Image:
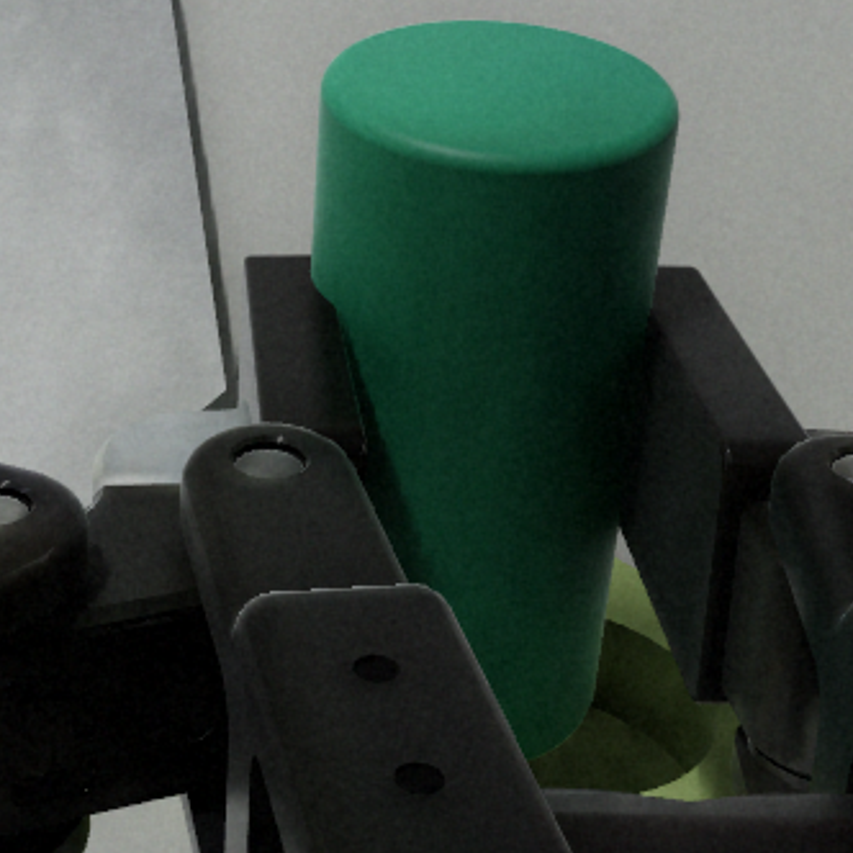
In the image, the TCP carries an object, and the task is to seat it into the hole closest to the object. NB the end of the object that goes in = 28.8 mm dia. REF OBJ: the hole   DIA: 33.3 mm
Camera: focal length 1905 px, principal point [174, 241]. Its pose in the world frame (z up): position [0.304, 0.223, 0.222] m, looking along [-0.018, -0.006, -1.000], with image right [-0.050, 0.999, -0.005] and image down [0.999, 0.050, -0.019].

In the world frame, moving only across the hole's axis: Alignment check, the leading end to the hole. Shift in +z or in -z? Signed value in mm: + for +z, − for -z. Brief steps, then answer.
Move right ≈ 9.5 mm, along [0.07, 0.98, 0.18]
Move away from the camera ≈ 2.4 mm, along [-0.36, 0.19, -0.91]
z: 9.5 × 0.18 + 2.4 × -0.91 = -0.5 mm
Answer: -0.5
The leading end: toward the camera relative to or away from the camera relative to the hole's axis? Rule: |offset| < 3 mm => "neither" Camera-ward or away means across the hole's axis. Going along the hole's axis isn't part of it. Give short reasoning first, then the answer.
Leading end at [440, 671], hole at [539, 691]
Gap along the axis ≈ 1.9 mm
Pushed straight in, it lands at [438, 689]
Its miss has a component of 13.8 px toward the camera
Scale that way ≈ 5.73 px/mm
Offset = 13.8 / 5.73 = 2.4 mm
Answer: neither
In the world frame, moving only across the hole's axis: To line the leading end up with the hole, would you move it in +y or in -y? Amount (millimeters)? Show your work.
Move right ≈ 9.5 mm, along [0.07, 0.98, 0.18]
Move away from the camera ≈ 2.4 mm, along [-0.36, 0.19, -0.91]
y: 9.5 × 0.98 + 2.4 × 0.19 = 9.8 mm
Answer: +y, 9.8 mm
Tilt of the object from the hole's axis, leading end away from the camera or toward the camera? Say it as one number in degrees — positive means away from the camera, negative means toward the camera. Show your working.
If it were straight, the object would be seen about 58° from end-on
It's seen about 50° from end-on
Its tail end leans 58 - 50 = 8° toward the camera, so its leading end points away from the camera
Answer: 8
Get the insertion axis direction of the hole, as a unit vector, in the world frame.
[0.93, 0.00, -0.37]
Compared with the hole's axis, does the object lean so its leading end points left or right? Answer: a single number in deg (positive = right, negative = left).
0
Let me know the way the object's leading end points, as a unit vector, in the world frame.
[0.87, 0.03, -0.49]
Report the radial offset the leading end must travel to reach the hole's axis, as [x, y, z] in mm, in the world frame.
[-0.2, 9.7, -0.5]
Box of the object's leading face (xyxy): [290, 577, 592, 780]
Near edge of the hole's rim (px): [531, 794]
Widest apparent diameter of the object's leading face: 305 px
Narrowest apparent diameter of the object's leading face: 199 px
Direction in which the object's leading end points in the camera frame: [-0.01, 0.88, 0.47]
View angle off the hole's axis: 58°
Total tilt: 8°
